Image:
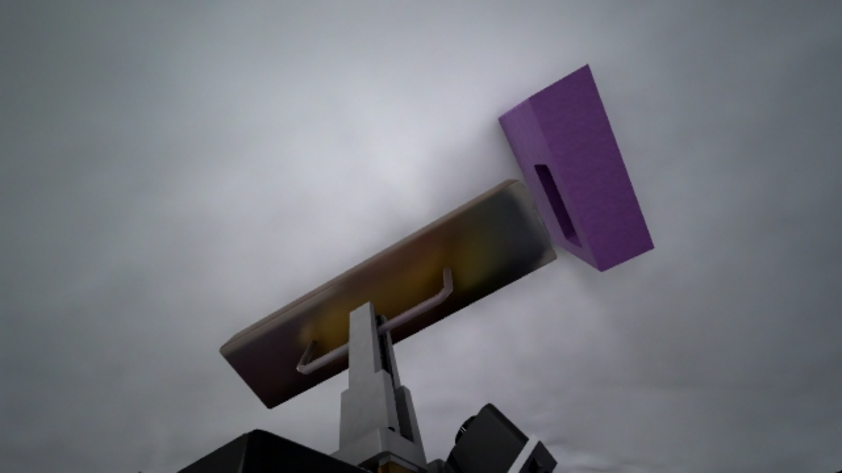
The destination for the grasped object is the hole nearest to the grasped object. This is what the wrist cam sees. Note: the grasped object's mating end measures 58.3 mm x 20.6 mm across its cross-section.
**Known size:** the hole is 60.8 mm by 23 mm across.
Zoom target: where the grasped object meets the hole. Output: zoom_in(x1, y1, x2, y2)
zoom_in(290, 70, 670, 450)
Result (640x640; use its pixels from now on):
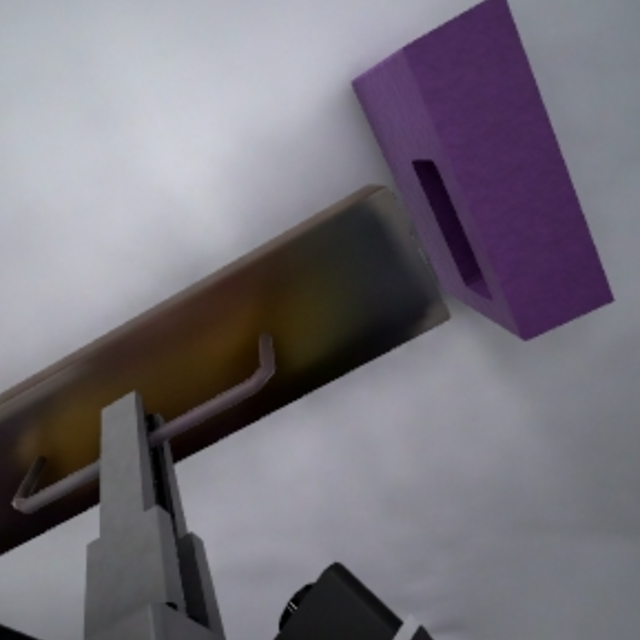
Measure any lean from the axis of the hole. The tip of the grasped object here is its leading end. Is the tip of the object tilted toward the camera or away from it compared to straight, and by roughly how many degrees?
Away from the camera, 2.0°
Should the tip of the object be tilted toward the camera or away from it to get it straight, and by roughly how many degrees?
Toward the camera, 2.0°
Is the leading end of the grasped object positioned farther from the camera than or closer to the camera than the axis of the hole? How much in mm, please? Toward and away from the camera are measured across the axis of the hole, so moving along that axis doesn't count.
Can't tell exactly from this view: probably between 14 mm closer and 2 mm closer. I'd look again from closer, or from another side.
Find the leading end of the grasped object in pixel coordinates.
x=412, y=248
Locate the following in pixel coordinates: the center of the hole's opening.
x=451, y=229
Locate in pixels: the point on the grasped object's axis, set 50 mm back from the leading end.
x=297, y=311
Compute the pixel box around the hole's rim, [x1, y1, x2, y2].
[410, 160, 494, 303]
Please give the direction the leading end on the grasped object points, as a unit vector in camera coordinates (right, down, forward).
[0.87, -0.49, -0.10]
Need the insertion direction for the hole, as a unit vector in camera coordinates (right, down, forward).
[0.88, -0.46, -0.14]
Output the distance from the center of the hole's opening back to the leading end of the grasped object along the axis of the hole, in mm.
18 mm
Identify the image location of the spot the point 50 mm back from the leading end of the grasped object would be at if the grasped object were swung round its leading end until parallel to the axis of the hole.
x=295, y=307
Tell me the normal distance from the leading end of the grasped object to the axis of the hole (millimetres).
7 mm
